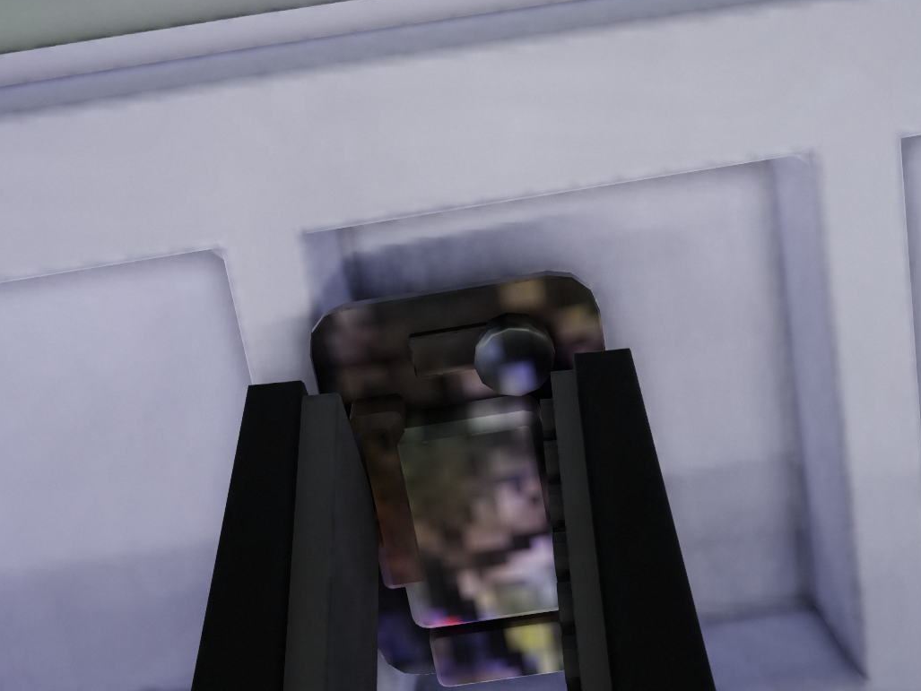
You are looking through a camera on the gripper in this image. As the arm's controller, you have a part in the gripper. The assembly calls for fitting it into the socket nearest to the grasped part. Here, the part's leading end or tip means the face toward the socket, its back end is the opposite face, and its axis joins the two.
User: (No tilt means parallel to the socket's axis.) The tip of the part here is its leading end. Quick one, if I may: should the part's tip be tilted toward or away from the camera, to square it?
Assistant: Away
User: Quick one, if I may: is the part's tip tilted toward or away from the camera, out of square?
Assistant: Toward
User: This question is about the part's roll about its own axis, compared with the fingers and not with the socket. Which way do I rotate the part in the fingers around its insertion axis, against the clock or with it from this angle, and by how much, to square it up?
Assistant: With the clock, 2.9°
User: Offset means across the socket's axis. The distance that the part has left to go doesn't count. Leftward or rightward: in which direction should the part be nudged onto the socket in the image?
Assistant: Rightward
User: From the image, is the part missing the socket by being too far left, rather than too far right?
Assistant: Yes
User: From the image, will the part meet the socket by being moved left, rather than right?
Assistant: No
